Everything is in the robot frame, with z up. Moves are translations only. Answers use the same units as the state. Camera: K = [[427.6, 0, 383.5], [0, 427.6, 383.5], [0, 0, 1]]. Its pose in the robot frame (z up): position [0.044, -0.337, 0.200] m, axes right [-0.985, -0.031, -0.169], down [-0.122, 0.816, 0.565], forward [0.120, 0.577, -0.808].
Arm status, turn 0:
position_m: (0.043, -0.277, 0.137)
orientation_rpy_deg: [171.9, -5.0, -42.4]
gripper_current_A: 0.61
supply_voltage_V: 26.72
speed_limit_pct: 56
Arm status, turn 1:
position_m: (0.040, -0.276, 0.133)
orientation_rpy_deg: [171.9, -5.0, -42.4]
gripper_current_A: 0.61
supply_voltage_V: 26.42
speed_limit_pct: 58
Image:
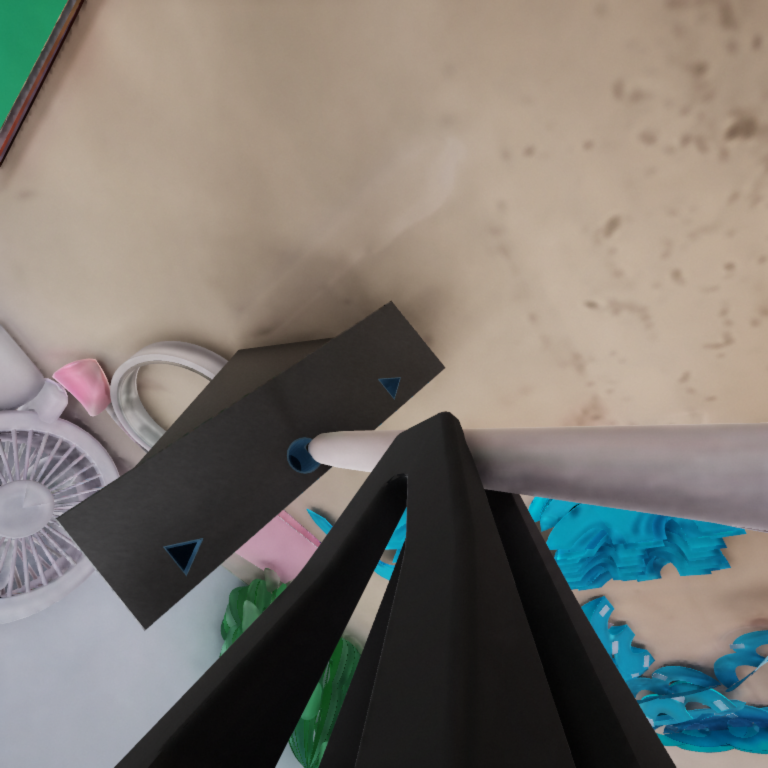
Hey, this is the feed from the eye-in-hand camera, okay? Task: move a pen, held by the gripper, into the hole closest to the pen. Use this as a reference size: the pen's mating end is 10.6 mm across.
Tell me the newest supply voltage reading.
26.42 V
